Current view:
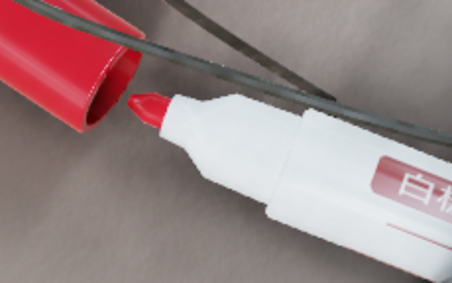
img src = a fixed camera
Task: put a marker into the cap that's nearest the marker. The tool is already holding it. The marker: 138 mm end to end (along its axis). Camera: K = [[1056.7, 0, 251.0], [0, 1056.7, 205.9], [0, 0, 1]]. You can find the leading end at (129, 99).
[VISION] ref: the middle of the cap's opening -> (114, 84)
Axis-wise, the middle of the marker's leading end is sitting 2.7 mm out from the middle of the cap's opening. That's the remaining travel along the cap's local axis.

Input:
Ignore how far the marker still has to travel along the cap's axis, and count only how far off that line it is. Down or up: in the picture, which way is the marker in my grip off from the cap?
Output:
down
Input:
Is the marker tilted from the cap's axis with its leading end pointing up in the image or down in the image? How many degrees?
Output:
Down, 12°
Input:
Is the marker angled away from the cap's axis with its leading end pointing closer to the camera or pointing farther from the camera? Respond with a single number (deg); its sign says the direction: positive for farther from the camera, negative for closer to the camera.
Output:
-2
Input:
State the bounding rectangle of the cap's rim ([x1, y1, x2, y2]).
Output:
[86, 43, 141, 125]
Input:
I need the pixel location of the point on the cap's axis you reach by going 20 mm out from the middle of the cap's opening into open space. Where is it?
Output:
(231, 161)
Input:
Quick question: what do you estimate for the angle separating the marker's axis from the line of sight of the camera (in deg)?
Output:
80°
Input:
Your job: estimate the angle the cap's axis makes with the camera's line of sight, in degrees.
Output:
77°
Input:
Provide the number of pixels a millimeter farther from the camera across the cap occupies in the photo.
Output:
1.6
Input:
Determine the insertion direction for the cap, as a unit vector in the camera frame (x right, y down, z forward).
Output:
[-0.83, -0.55, 0.06]
